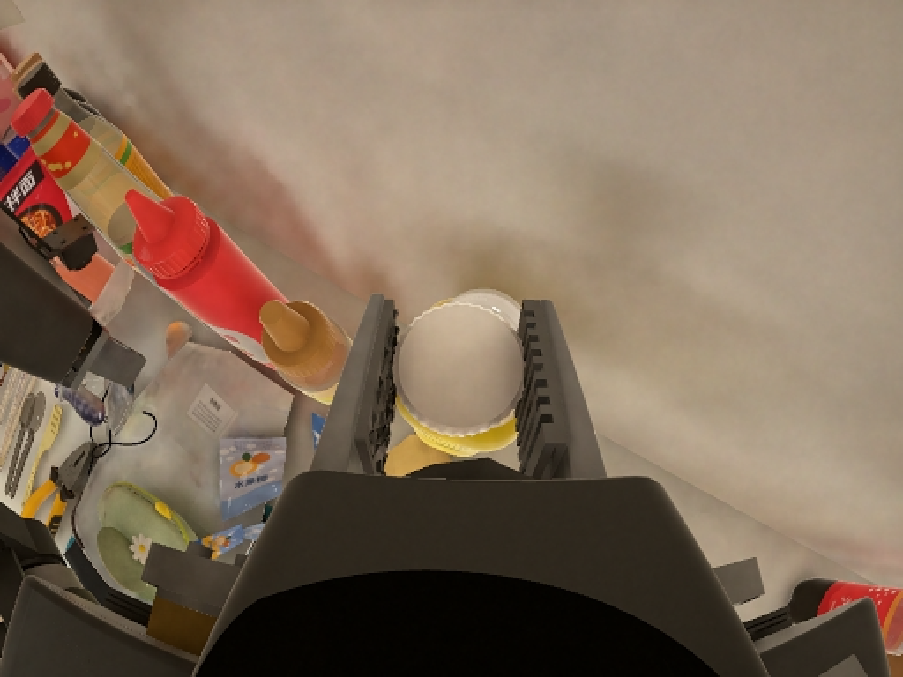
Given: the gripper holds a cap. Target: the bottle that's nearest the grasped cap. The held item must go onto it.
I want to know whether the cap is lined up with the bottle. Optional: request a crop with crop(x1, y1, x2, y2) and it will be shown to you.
crop(310, 190, 630, 510)
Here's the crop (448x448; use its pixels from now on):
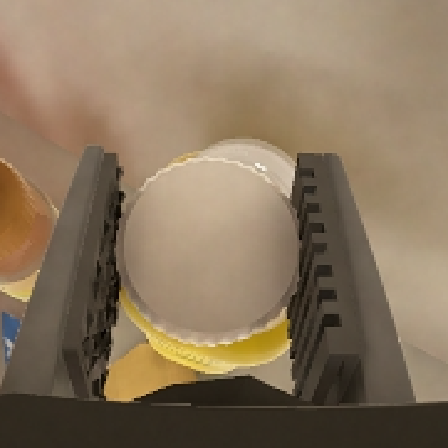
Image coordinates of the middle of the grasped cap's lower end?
(207,262)
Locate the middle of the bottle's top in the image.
(245,196)
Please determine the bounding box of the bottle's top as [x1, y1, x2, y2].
[180, 137, 308, 259]
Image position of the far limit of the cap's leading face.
(230,185)
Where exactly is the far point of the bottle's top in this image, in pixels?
(261,140)
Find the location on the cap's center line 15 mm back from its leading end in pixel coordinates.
(211,245)
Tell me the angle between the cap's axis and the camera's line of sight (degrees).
10°
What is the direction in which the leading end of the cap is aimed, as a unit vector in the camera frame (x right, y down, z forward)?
[-0.02, 0.27, 0.96]
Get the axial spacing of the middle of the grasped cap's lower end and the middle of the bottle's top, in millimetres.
4 mm
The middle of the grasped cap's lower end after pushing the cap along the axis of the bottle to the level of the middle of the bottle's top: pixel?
(206,267)
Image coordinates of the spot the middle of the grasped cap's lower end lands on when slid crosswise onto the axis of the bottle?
(248,188)
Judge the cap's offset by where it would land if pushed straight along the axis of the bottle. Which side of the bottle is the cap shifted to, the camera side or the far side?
The camera side, 16 mm.
